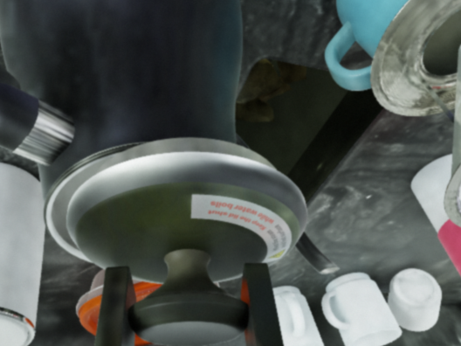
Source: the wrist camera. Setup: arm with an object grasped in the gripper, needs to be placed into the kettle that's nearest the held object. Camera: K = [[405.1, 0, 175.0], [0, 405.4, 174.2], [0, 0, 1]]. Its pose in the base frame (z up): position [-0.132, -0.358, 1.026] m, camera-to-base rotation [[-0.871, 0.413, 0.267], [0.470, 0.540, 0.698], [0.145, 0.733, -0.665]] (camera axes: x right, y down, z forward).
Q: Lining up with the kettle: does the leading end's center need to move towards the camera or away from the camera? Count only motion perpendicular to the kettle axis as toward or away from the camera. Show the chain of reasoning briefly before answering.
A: Leading end at (185, 198), kettle at (146, 217)
Gap along the axis ≈ 8.0 mm
Pushed straight in, it lands at (182, 181)
Its miss has a component of 29.8 px towards the camera
Scale that way ≈ 1.58 px/mm
Offset = 29.8 / 1.58 = 18.9 mm
Answer: away
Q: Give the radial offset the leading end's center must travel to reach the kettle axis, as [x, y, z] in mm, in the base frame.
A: [22.1, 10.8, 0.0]
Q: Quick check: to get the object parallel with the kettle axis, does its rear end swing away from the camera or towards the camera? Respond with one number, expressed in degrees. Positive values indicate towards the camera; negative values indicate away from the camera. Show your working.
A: Leading end at (185, 198)
30 mm back along its center line: (187, 277)
If it were straight, that would be at (200, 271)
The difference has a component of 5.1 px away from the camera
At about 1.51 px/mm, that's 5.1 / 1.51 = 3.4 mm
Its rear end leans asin(3.4 / 30) = 7° that way, so its leading end points towards the camera
Answer: 7
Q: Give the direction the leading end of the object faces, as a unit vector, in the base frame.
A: [-0.18, -0.05, -0.98]
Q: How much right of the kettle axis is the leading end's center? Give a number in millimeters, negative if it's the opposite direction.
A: 15.9
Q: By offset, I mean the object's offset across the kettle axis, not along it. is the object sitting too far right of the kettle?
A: yes
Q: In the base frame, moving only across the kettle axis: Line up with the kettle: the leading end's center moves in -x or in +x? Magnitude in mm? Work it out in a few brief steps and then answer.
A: Move right ≈ -15.9 mm, along [-0.91, 0.40, 0.00]
Move away from the camera ≈ 18.9 mm, along [0.40, 0.91, 0.00]
x: -15.9 × -0.91 + 18.9 × 0.4 = 22.0 mm
Answer: +x, 22.0 mm
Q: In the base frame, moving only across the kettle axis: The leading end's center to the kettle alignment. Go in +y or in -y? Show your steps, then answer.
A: Move right ≈ -15.9 mm, along [-0.91, 0.40, 0.00]
Move away from the camera ≈ 18.9 mm, along [0.40, 0.91, 0.00]
y: -15.9 × 0.4 + 18.9 × 0.91 = 10.8 mm
Answer: +y
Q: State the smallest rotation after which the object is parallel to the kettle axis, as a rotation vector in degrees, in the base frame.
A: [3, -10, 0]
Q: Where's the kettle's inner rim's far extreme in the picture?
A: (157, 263)
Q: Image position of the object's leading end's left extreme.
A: (91, 202)
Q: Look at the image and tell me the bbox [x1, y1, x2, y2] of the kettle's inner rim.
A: [50, 151, 236, 265]
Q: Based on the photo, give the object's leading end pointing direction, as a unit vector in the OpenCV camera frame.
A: [-0.01, -0.82, 0.57]
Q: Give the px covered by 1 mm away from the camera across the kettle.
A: 1.5
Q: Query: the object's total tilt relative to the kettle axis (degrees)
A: 10°
